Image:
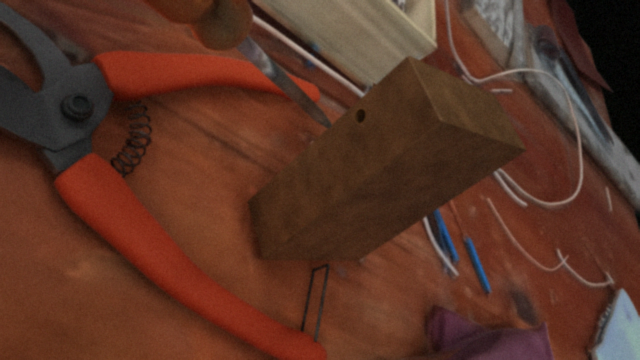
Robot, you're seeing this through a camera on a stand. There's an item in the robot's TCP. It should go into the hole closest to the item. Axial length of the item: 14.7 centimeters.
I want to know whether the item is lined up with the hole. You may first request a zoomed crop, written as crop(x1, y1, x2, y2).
crop(220, 40, 370, 190)
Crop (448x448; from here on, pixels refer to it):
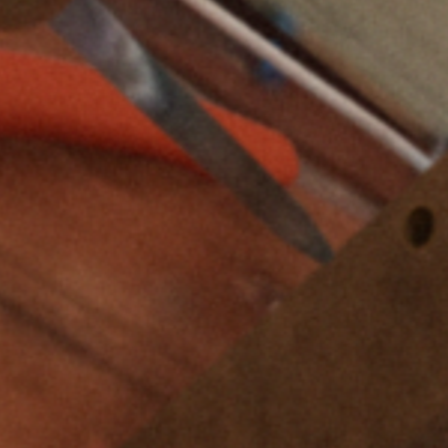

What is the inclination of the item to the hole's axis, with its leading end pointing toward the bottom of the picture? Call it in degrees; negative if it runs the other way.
14

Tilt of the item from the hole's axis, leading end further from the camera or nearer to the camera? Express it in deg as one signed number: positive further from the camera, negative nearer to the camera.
19

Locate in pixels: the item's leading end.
(324, 254)

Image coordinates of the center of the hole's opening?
(419, 226)

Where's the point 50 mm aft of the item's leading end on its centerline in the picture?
(117, 60)

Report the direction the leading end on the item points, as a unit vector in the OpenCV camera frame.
[0.38, 0.25, 0.89]

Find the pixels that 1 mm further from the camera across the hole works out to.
6.0

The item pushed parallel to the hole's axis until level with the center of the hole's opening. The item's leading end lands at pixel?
(408, 276)
